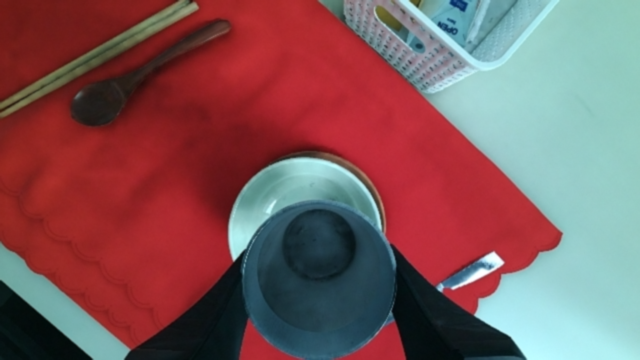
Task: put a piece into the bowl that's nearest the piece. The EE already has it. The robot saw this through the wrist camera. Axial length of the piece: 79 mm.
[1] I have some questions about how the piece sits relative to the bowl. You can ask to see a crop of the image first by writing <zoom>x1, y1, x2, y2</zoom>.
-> <zoom>180, 60, 480, 360</zoom>
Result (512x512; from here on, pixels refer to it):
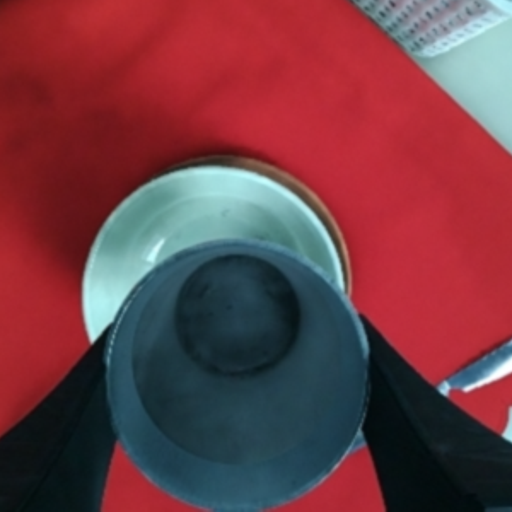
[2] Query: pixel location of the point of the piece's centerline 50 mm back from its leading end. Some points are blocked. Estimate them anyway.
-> [237, 344]
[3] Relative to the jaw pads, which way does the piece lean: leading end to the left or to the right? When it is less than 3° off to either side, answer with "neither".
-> neither
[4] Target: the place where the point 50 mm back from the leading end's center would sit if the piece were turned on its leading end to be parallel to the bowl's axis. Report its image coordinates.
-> [236, 355]
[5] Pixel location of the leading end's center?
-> [237, 314]
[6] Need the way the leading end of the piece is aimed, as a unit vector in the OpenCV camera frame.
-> [0.00, 0.05, 1.00]
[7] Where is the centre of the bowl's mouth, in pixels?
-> [213, 298]
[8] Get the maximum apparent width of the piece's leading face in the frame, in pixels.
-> 121 px
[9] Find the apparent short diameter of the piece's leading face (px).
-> 119 px
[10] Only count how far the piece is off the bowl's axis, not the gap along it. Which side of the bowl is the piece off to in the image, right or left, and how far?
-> Right, 12.3 mm
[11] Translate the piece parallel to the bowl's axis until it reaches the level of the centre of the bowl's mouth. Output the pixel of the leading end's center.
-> [237, 311]
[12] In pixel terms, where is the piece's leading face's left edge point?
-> [177, 307]
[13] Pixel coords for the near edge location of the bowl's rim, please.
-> [227, 173]
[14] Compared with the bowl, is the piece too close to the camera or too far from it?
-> Too far
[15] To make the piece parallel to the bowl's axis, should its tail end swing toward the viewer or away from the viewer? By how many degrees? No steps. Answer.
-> Away, 4°
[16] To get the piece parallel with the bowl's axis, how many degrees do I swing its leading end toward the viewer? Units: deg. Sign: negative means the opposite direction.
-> +4
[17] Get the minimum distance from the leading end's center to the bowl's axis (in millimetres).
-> 13.4 mm
